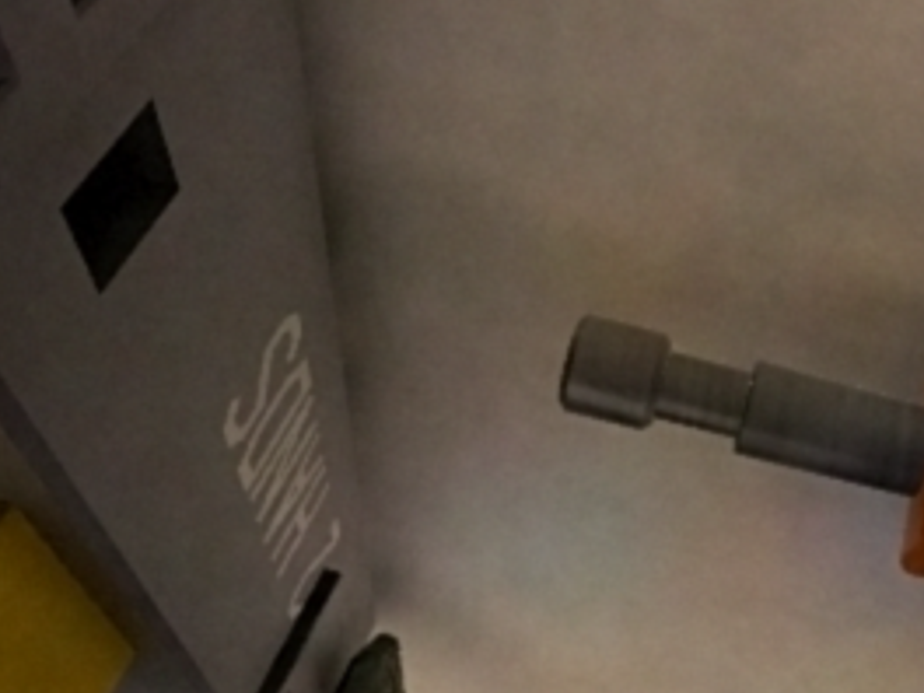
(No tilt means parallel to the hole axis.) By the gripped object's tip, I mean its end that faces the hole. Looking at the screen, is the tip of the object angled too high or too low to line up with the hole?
Too low

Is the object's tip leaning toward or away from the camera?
It's leaning away from the camera.

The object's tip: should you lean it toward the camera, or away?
toward

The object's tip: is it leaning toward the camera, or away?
away

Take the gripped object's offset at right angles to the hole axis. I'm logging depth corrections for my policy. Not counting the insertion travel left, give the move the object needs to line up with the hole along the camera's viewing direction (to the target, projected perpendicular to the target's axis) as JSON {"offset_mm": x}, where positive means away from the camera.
{"offset_mm": -7}
